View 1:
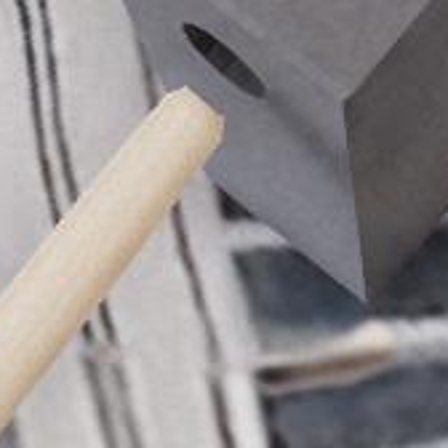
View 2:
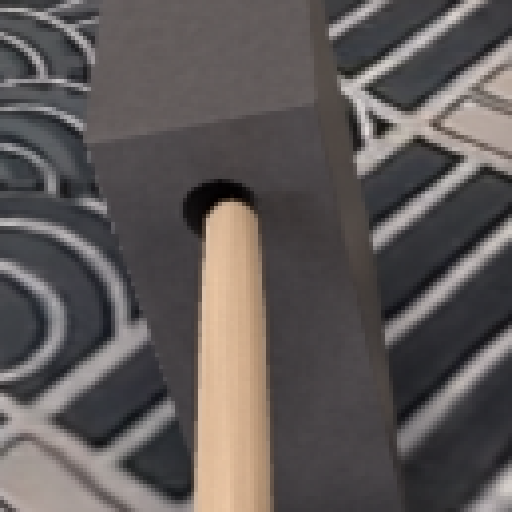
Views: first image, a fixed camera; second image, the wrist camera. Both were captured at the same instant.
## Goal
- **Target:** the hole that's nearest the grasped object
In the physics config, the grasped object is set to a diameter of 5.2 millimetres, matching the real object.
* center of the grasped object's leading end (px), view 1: x=205, y=102
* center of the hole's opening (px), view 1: x=225, y=61
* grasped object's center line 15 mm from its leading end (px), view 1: x=44, y=307
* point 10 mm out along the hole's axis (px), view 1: x=113, y=196
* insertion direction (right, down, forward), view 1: [0.64, -0.76, -0.08]
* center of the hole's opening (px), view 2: x=221, y=210
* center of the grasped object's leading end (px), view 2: x=232, y=213
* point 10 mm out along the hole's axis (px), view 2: x=220, y=292
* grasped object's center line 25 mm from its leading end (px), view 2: x=233, y=495
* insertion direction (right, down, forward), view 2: [0.08, -0.61, 0.79]
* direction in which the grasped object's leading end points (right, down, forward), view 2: [0.06, -0.75, 0.65]
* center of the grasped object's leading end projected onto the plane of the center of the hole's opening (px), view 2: x=232, y=191
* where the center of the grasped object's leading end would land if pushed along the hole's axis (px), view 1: x=238, y=62
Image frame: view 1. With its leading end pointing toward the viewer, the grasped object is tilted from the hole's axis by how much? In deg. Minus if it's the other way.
12
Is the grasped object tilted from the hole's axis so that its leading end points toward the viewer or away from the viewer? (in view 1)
toward
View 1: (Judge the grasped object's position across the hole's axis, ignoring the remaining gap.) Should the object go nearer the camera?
No
